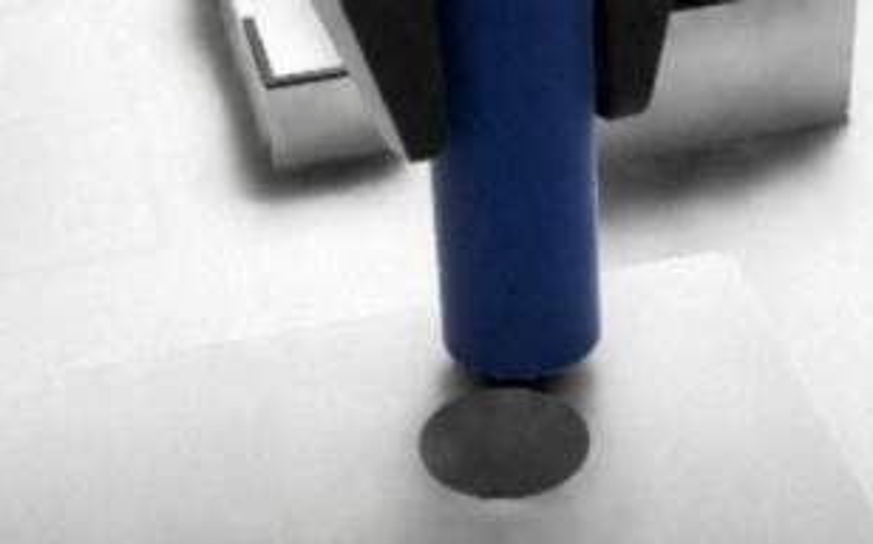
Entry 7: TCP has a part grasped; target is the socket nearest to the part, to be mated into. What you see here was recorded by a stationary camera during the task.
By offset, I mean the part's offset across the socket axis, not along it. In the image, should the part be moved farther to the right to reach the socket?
No
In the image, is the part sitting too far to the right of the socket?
Yes
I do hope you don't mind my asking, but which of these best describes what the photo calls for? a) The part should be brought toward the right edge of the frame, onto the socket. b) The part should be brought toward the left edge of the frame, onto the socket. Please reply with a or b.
b
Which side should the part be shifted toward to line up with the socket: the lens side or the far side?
the lens side
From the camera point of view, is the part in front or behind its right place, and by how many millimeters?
Behind, 13.1 mm
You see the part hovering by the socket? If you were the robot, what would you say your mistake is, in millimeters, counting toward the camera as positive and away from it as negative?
-13.1 mm
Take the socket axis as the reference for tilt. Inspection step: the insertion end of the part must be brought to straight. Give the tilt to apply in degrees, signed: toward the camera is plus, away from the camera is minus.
-4°
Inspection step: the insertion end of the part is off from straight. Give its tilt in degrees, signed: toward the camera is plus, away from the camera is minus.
4°
